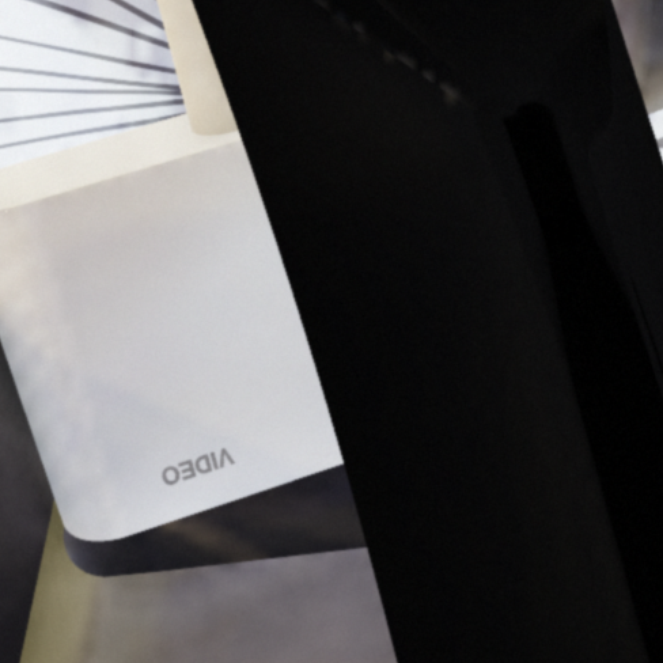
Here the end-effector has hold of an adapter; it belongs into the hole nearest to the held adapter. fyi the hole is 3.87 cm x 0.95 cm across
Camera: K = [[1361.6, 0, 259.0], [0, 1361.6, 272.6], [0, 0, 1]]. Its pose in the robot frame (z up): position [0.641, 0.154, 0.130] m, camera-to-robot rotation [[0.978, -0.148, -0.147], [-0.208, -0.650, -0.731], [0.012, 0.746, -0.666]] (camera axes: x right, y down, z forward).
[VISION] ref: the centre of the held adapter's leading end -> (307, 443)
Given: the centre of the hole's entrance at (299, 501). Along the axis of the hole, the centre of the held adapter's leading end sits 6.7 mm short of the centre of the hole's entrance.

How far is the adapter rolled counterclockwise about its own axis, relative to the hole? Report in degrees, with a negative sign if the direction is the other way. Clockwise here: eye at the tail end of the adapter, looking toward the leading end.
19

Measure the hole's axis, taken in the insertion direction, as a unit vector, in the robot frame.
[0.00, -1.00, 0.00]

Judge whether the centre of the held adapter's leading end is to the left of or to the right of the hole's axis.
right

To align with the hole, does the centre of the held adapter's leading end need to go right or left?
left

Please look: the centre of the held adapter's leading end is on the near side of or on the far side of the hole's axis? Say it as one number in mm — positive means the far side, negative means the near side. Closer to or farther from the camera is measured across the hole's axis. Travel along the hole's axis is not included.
0

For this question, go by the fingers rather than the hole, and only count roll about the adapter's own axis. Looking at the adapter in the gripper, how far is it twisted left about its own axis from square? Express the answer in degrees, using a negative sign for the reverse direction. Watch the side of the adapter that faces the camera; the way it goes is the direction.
-23

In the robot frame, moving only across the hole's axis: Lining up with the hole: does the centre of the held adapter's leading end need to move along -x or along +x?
-x

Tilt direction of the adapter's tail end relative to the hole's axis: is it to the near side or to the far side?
far side

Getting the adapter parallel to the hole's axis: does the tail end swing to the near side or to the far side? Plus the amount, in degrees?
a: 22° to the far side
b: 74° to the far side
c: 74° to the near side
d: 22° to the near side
d

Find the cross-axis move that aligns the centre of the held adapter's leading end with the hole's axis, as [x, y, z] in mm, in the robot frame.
[-1.9, 0.0, 0.7]
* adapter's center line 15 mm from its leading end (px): (264, 266)
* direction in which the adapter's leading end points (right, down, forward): [0.22, 0.88, 0.41]
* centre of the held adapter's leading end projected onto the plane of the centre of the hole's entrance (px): (322, 491)
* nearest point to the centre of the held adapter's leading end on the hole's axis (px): (282, 454)
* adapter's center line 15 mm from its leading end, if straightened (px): (266, 318)
